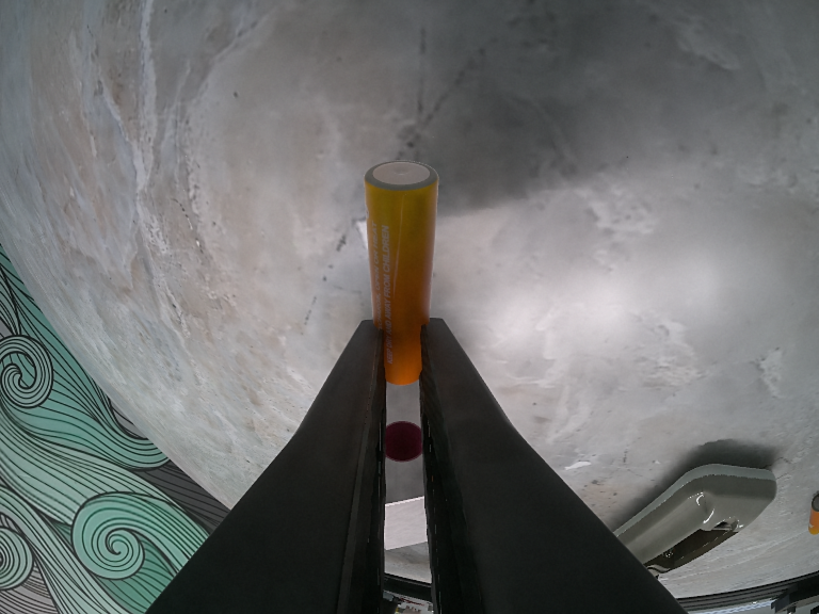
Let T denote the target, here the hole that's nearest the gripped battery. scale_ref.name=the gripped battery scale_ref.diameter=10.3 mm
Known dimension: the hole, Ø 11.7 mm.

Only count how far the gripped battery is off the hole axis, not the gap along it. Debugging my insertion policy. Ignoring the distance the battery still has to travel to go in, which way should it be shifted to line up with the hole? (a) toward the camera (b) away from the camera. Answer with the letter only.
a
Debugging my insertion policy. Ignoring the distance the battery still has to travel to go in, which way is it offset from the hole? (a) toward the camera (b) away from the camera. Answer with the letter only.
b
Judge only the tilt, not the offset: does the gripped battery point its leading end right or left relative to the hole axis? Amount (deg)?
0 degrees
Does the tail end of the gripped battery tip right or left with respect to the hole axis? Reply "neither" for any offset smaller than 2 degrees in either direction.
neither
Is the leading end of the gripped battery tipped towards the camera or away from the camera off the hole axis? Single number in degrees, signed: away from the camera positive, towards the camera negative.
+4
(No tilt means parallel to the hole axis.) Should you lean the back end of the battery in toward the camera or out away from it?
away
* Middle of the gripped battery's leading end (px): (401, 369)
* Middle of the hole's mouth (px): (402, 440)
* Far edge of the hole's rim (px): (401, 422)
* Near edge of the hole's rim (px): (402, 460)
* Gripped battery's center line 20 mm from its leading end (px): (401, 301)
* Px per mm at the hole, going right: 3.8
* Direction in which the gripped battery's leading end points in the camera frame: [-0.01, 0.72, 0.69]
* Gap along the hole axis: 26 mm
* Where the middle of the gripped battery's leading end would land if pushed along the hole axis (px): (402, 433)
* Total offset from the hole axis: 2 mm
